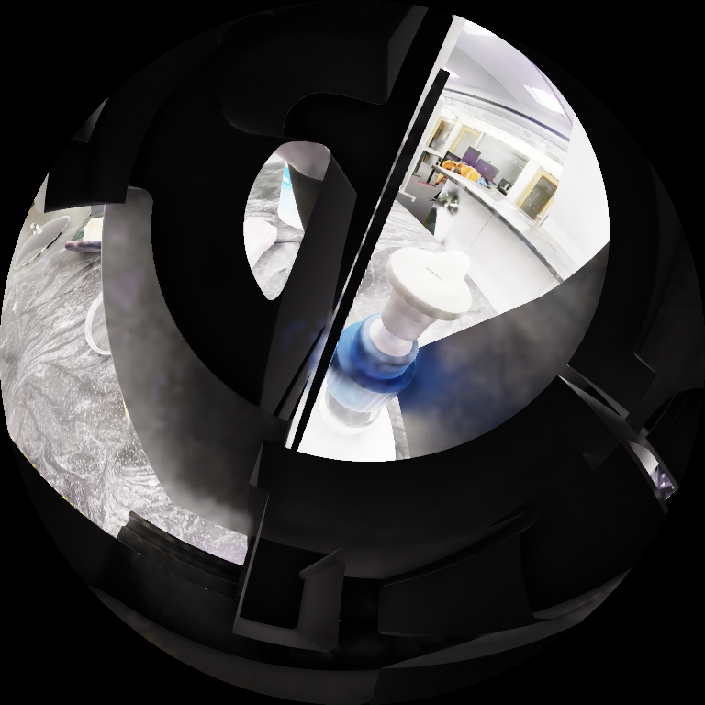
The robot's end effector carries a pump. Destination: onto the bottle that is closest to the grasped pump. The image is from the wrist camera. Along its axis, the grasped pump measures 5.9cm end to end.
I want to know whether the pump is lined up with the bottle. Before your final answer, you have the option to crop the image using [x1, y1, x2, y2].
[250, 230, 510, 490]
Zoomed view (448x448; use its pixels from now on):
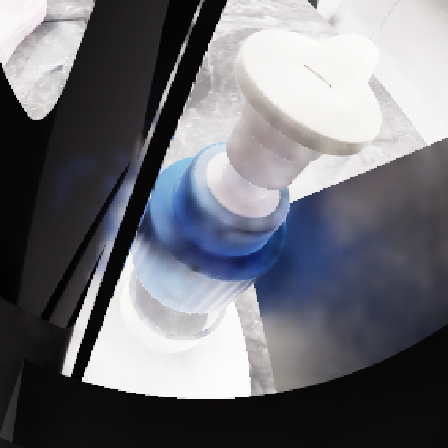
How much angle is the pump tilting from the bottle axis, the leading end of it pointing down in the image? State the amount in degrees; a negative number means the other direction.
0
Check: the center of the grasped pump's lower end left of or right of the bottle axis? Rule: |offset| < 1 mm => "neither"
neither
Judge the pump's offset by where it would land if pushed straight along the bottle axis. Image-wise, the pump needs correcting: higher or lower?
Lower
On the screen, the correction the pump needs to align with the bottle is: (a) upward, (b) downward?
(b) downward
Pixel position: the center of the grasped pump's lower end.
(191, 256)
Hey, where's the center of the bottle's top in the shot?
(180, 290)
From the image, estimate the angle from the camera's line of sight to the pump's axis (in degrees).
32°
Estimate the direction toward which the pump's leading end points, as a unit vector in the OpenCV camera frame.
[-0.28, 0.52, 0.81]
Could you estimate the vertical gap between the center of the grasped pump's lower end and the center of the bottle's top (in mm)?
7.5 mm
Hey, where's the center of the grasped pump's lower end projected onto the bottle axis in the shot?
(189, 279)
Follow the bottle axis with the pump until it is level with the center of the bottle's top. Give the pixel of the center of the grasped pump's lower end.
(182, 268)
